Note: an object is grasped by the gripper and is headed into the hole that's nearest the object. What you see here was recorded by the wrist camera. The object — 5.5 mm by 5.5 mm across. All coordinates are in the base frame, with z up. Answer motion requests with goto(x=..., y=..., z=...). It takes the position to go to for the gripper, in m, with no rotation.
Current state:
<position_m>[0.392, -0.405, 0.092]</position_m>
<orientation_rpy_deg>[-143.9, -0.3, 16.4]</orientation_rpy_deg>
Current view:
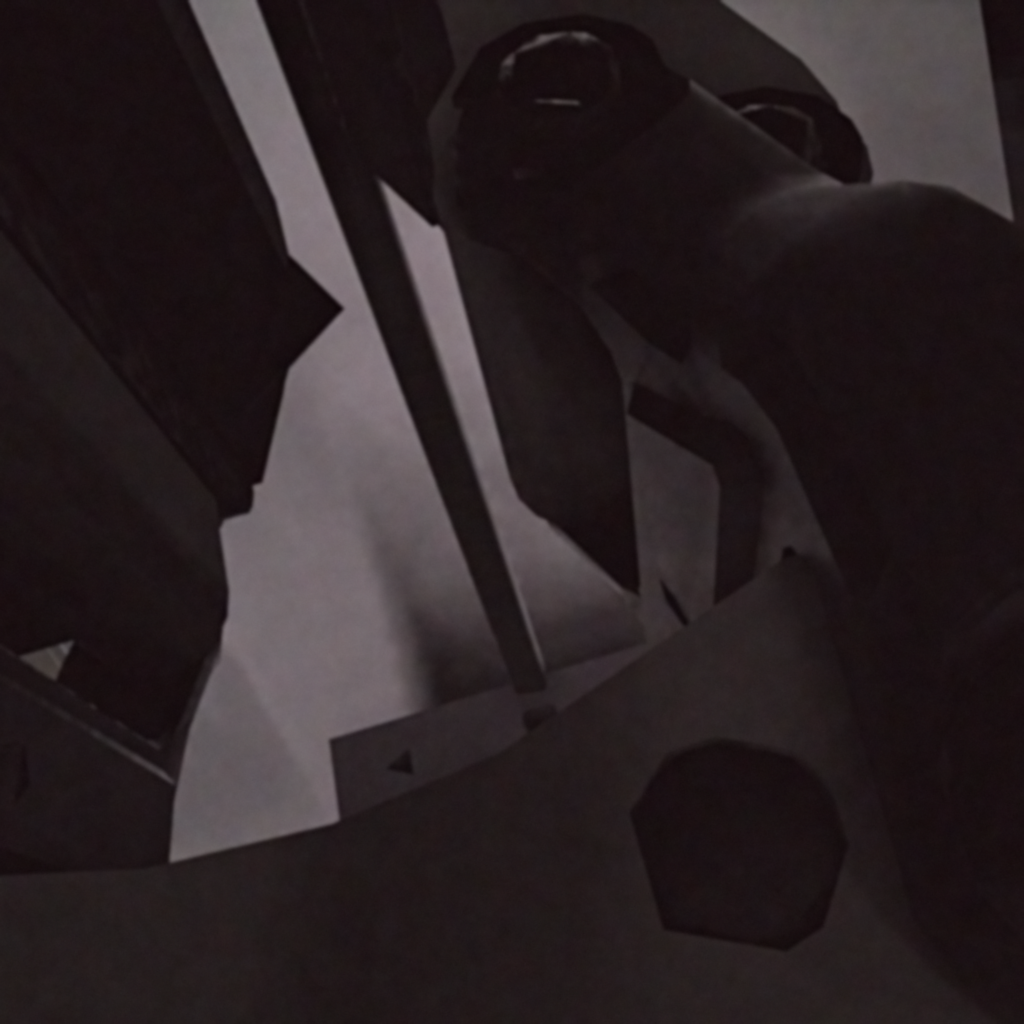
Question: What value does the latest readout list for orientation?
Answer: [-143.9, -0.3, 16.4]
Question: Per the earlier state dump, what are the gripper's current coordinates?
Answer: [0.392, -0.405, 0.092]
